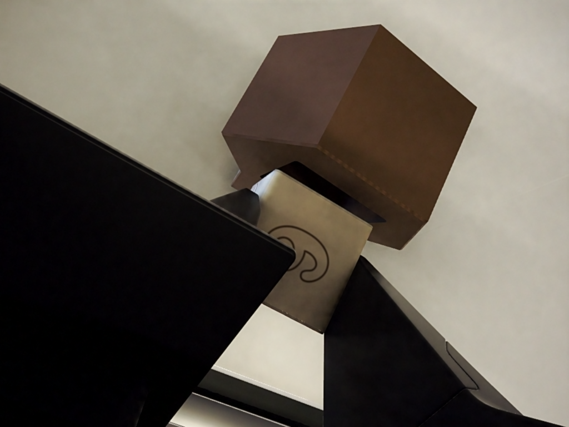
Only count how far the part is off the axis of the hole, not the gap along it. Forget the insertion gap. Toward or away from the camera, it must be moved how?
Away from the camera
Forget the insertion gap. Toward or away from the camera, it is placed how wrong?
Too much toward the camera
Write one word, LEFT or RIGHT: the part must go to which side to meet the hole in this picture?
RIGHT
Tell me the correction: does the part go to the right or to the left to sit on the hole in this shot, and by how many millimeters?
To the right, 1.8 millimeters
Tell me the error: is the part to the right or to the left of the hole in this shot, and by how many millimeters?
To the left, 1.8 millimeters
